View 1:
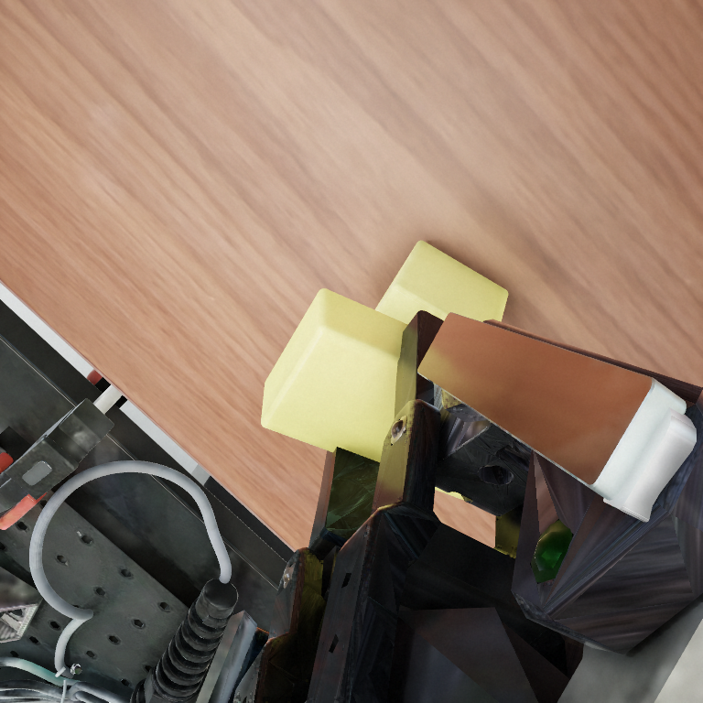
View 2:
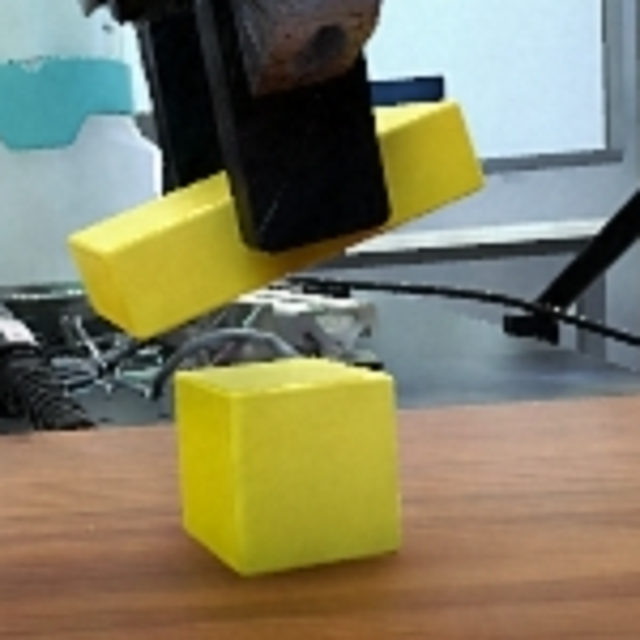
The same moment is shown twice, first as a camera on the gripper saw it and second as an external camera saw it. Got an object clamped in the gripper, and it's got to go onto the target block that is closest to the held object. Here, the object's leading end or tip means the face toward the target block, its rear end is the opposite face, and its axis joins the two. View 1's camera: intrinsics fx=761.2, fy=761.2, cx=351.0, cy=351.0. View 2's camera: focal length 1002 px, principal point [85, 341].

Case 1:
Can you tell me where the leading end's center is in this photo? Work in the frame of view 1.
[410, 384]

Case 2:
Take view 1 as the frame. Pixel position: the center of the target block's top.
[417, 354]

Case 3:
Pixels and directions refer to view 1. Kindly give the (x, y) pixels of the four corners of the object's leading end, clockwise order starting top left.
[321, 284], [554, 386], [484, 467], [263, 382]

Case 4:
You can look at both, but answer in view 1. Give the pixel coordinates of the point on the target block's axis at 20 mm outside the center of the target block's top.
[398, 398]

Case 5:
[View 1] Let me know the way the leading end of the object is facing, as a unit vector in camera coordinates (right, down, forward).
[-0.04, -0.58, 0.81]

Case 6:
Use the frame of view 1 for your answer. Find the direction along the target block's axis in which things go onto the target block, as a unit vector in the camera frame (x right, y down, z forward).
[0.28, -0.50, 0.82]

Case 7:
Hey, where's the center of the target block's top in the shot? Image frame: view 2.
[277, 372]

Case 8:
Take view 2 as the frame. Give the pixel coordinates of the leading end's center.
[281, 255]

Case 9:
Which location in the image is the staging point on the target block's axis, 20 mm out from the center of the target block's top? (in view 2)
[270, 255]

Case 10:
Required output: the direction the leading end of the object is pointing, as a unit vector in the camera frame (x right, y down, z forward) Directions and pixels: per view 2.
[0.36, 0.90, 0.24]

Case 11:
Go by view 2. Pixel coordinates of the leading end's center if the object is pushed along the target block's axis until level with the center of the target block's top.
[288, 376]

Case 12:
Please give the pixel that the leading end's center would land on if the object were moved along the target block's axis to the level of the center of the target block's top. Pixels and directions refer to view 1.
[428, 341]

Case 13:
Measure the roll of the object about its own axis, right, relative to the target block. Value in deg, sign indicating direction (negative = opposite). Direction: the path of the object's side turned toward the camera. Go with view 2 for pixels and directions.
-2

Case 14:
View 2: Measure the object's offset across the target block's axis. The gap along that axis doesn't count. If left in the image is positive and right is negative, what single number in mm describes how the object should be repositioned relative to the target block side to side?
+2 mm

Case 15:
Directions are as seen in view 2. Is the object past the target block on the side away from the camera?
No

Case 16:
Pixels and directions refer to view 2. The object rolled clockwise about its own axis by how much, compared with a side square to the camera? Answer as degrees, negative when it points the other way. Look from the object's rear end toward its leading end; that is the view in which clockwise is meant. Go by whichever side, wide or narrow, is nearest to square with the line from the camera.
-20

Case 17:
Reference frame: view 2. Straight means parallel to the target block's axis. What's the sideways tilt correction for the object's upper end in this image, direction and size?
Right, 15°

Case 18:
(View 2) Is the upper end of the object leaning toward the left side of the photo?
Yes

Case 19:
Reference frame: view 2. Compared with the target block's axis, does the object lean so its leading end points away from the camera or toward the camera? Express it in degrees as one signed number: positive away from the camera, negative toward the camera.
12

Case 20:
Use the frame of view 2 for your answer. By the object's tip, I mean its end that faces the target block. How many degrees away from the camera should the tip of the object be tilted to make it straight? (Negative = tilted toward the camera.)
-12°

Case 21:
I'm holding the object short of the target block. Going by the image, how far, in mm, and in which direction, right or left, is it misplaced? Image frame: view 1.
1 mm, right

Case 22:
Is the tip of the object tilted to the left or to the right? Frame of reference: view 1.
The tip is tilted to the left.

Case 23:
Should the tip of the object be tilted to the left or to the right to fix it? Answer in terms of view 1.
The tip should be tilted to the right.
